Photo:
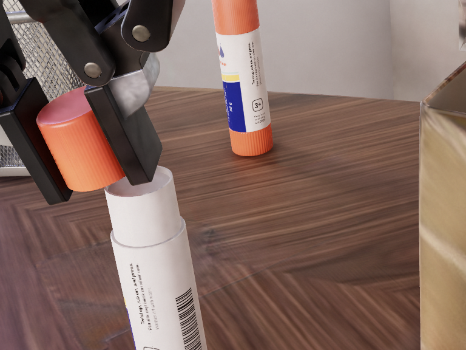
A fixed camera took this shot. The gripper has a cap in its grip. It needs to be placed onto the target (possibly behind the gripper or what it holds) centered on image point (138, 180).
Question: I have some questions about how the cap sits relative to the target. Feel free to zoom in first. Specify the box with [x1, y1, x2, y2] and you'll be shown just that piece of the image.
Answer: [20, 30, 240, 250]
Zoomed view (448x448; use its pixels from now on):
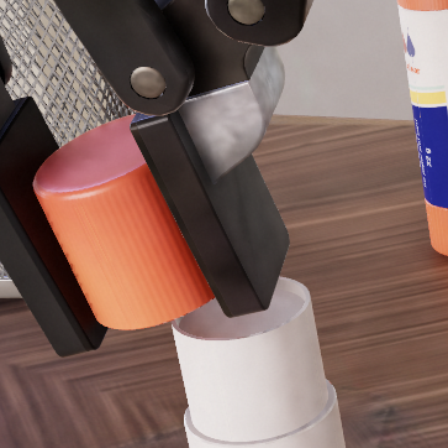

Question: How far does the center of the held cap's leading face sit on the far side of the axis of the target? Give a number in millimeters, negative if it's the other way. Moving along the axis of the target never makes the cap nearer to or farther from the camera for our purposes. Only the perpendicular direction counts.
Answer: -1.4
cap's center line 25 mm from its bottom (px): (109, 152)
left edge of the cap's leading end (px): (94, 313)
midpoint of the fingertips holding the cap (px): (179, 298)
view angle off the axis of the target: 65 degrees

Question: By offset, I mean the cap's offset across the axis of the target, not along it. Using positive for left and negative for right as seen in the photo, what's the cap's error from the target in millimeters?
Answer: +10.5 mm

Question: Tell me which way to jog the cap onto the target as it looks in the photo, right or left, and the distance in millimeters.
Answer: Right, 10.5 millimeters

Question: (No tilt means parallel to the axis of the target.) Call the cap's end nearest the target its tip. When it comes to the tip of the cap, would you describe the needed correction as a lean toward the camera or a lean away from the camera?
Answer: Toward

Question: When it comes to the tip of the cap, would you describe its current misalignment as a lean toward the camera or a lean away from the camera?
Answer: Away

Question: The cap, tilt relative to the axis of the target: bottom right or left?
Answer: right

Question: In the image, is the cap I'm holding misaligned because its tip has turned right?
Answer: Yes
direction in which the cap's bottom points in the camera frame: [0.31, 0.82, 0.48]
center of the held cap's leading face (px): (170, 283)
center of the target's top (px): (240, 306)
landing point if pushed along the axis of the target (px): (179, 323)
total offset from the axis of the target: 10.6 mm
